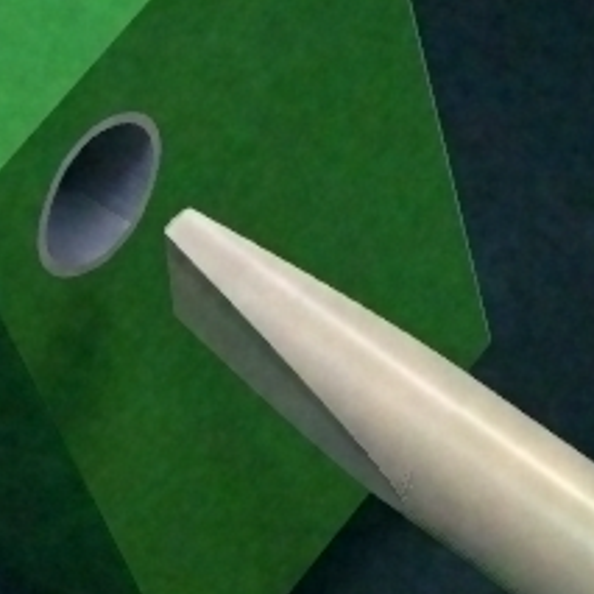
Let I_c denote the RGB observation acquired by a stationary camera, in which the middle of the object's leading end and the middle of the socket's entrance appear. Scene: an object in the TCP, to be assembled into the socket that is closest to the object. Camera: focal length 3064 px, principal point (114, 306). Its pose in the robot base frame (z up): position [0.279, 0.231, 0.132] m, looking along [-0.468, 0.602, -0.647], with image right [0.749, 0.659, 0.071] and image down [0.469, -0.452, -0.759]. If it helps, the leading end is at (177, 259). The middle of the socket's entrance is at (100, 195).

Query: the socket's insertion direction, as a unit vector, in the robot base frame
[-1.00, 0.00, 0.00]
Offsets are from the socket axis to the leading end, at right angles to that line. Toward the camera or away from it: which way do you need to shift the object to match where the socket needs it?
Toward
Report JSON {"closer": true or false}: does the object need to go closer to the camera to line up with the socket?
{"closer": true}
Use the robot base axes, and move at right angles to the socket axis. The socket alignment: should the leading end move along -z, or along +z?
+z
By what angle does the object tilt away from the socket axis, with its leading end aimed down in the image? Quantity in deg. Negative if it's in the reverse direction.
-4
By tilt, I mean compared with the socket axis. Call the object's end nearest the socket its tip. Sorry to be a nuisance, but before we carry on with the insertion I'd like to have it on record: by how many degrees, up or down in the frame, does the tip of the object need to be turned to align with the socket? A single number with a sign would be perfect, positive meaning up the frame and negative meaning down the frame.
-4°
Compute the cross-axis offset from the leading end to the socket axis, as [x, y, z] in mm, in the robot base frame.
[0.0, -2.7, 4.4]
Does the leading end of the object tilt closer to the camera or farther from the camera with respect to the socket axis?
closer
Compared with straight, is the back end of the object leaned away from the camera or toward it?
Away from the camera
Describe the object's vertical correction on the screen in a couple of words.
Move it up
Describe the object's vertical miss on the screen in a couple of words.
Too far down
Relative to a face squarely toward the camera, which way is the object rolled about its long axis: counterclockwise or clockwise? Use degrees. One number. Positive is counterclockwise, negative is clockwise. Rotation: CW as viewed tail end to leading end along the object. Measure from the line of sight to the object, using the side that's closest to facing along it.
-24
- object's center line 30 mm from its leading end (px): (457, 459)
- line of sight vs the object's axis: 66°
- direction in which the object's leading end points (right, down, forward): [-0.74, -0.54, 0.41]
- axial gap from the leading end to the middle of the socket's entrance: 6.8 mm
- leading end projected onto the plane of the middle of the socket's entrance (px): (117, 222)
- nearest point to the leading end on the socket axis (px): (161, 232)
